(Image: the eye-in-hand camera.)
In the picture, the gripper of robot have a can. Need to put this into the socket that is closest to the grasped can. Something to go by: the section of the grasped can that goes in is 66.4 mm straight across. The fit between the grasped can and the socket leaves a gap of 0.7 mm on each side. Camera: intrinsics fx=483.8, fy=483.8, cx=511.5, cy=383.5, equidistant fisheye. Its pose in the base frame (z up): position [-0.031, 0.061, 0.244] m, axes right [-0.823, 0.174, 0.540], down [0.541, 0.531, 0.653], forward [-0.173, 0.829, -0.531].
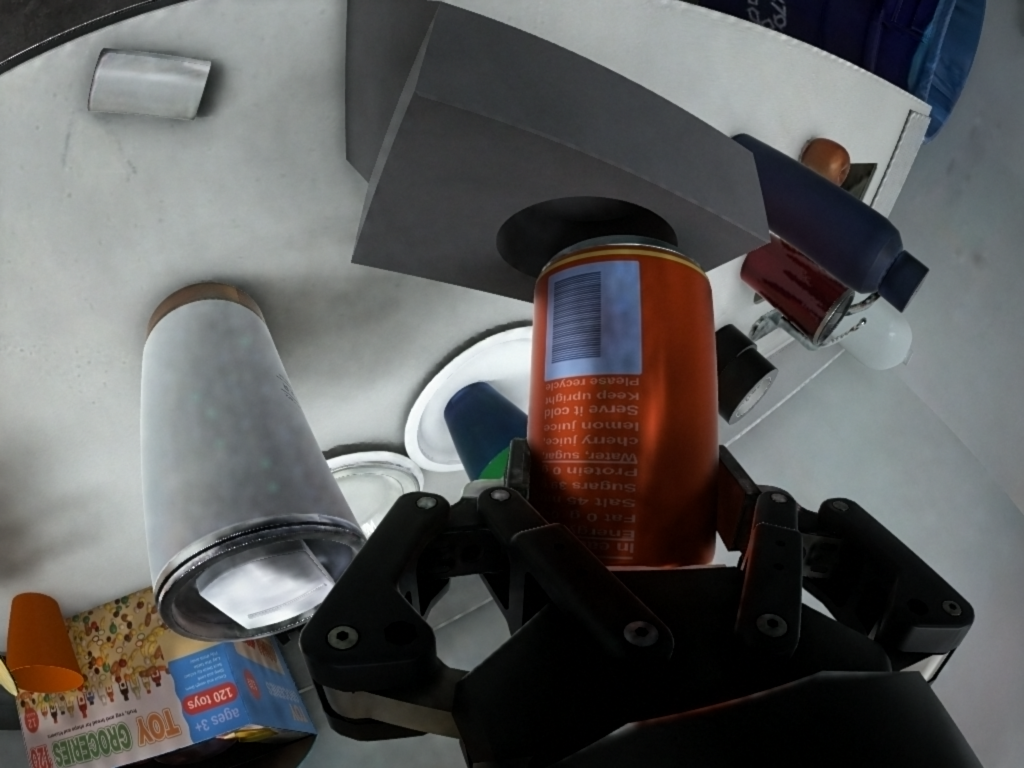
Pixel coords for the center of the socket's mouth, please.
(586, 248)
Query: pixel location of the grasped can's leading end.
(622, 268)
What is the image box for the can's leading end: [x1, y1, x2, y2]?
[551, 232, 693, 296]
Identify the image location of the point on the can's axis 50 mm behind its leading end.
(622, 398)
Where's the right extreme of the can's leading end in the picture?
(693, 270)
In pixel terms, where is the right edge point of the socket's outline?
(677, 249)
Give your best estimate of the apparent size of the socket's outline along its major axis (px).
182 px
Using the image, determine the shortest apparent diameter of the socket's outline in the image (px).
89 px
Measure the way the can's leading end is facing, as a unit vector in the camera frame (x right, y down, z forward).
[0.07, -0.98, 0.21]
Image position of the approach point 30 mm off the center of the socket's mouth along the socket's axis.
(585, 323)
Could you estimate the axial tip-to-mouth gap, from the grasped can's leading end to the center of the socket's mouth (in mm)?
5 mm
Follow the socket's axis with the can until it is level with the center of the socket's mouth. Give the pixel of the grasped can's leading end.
(622, 257)
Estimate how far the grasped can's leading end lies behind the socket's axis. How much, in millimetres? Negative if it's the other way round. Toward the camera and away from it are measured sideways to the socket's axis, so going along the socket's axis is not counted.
+7
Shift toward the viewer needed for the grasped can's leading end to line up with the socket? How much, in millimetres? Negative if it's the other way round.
+7
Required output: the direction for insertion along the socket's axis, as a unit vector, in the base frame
[-0.62, -0.32, -0.72]
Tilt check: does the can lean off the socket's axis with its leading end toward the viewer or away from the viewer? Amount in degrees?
Toward, 1°
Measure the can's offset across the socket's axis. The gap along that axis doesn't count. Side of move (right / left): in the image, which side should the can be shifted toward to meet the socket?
Left
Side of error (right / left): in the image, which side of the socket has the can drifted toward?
Right
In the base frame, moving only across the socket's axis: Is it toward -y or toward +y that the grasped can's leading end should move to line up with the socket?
-y
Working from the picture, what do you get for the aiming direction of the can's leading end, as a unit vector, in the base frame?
[-0.62, -0.33, -0.71]
